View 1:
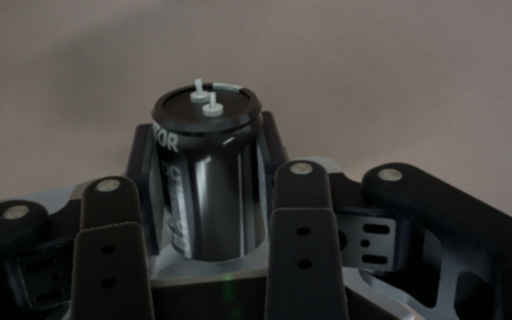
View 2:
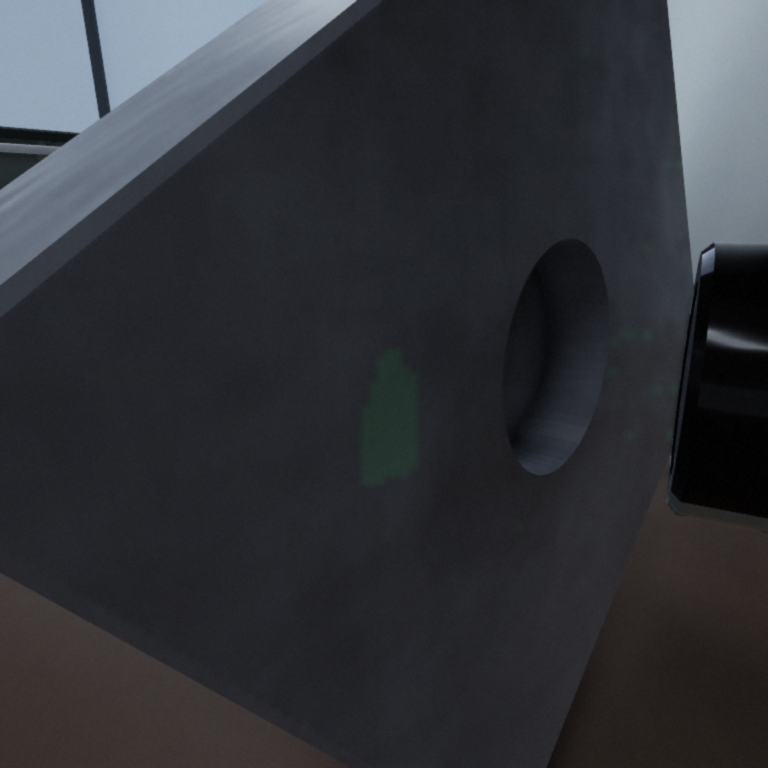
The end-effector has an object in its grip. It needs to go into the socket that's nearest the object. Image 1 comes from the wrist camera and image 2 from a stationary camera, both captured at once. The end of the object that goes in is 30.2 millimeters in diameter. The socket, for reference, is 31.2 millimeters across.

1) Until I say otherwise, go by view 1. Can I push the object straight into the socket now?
Not yet. Tilt the object's rear end 15° right, pivoting on its leading end. Move the object 0.2 cm left. Then guide it straight in.
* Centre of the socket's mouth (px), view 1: [203, 269]
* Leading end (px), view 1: [218, 233]
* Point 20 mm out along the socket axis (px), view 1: [215, 220]
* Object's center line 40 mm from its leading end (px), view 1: [207, 115]
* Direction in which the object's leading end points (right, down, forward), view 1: [0.04, 0.87, 0.49]
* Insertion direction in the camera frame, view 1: [-0.22, 0.84, 0.49]
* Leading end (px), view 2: [683, 379]
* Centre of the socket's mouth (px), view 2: [563, 359]
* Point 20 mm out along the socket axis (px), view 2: [736, 381]
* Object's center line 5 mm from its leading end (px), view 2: [734, 384]
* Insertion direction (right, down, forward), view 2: [-0.74, -0.15, 0.65]
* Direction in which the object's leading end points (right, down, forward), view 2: [-0.89, -0.12, 0.44]
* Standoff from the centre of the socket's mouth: 1.5 cm
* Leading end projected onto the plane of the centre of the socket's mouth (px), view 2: [557, 362]
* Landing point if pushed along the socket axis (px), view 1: [209, 269]
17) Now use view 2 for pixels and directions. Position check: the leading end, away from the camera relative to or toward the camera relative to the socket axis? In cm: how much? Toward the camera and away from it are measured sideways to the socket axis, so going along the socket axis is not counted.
Toward, 0.2 cm
